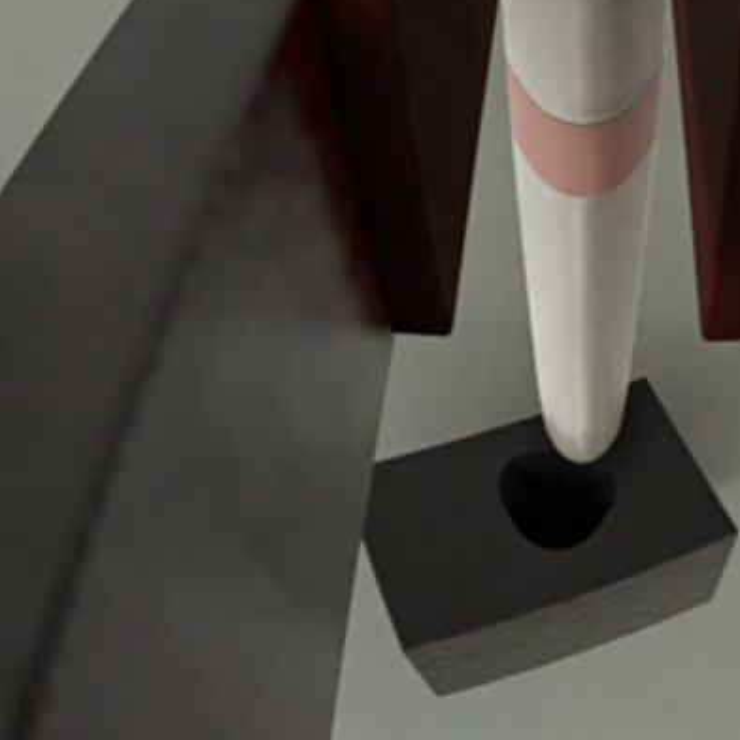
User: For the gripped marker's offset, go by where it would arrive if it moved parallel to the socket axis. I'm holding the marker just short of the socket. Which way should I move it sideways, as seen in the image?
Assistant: Left.
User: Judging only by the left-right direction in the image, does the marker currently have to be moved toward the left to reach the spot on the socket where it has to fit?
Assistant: Yes
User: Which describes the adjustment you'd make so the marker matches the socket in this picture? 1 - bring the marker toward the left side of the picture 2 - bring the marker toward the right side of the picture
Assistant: 1
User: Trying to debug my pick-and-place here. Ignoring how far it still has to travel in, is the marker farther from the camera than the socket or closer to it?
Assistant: Farther
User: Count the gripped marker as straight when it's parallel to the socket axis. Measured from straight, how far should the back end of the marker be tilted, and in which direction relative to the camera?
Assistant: 6.5°, away from the camera
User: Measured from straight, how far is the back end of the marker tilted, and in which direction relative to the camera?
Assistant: 6.5°, toward the camera
